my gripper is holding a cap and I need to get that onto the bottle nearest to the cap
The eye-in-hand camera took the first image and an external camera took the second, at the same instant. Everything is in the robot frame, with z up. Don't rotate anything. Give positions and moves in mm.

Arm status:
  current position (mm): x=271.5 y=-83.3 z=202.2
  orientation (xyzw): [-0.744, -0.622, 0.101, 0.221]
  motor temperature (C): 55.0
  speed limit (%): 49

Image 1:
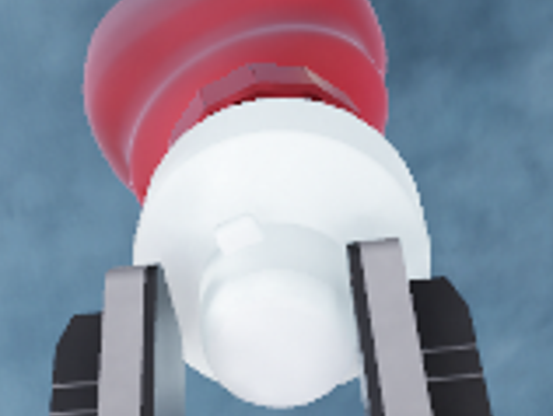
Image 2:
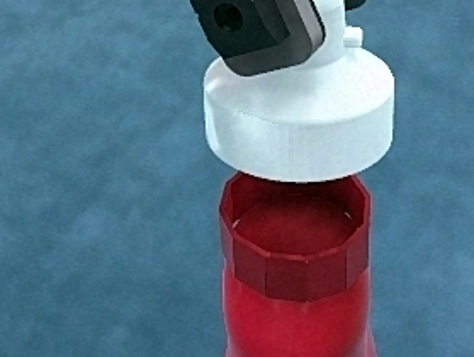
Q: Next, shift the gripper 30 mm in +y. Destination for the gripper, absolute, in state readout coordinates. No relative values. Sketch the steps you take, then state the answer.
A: Now at x=271.5 y=-83.3 z=202.2
Move by x=0.0 y=30.0 z=0.0
x: 271.5 + 0.0 = 271.5
y: -83.3 + 30.0 = -53.3
z: 202.2 + 0.0 = 202.2
=> x=271.5 y=-53.3 z=202.2
